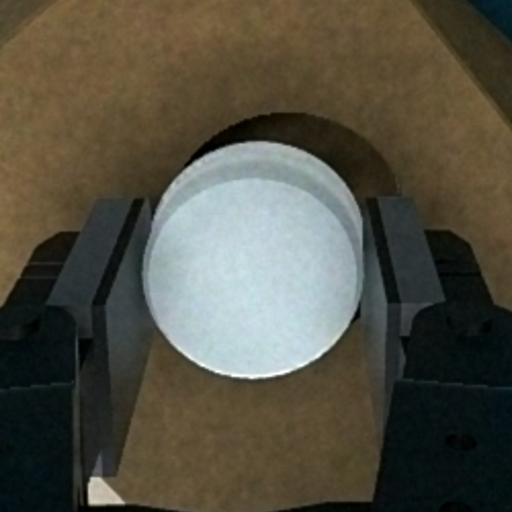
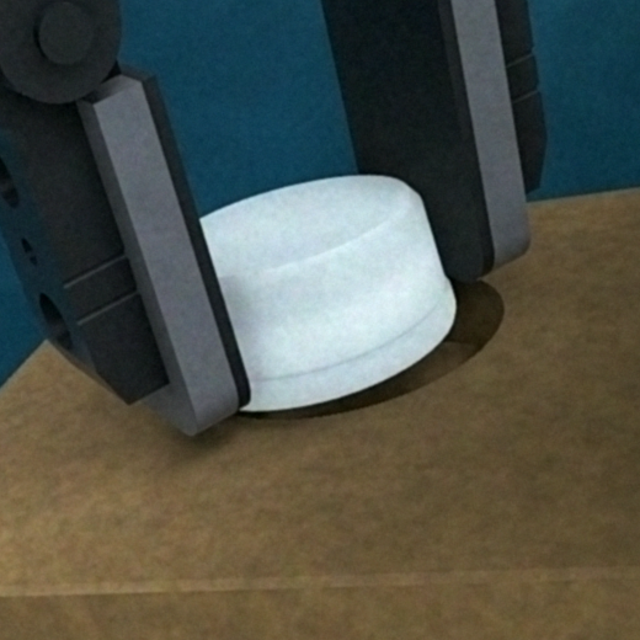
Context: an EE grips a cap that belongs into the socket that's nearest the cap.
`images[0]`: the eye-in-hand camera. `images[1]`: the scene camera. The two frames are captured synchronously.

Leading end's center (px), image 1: (258, 242)
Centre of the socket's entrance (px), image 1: (286, 230)
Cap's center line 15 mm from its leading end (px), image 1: (255, 276)
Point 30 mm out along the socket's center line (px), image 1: (290, 303)
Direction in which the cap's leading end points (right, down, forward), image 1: [-0.04, -0.25, 0.97]
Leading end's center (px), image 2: (322, 346)
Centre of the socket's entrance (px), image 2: (349, 340)
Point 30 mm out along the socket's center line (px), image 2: (280, 89)
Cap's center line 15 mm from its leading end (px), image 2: (285, 224)
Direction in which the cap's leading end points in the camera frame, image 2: [0.30, 0.83, 0.47]
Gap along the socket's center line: 2 mm
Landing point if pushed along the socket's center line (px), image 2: (326, 358)
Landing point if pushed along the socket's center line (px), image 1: (258, 239)
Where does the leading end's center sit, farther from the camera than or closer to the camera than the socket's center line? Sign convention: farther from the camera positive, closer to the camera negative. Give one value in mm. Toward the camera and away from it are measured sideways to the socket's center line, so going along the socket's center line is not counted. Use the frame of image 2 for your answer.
-3
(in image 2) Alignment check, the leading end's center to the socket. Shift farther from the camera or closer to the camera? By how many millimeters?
Farther, 3 mm
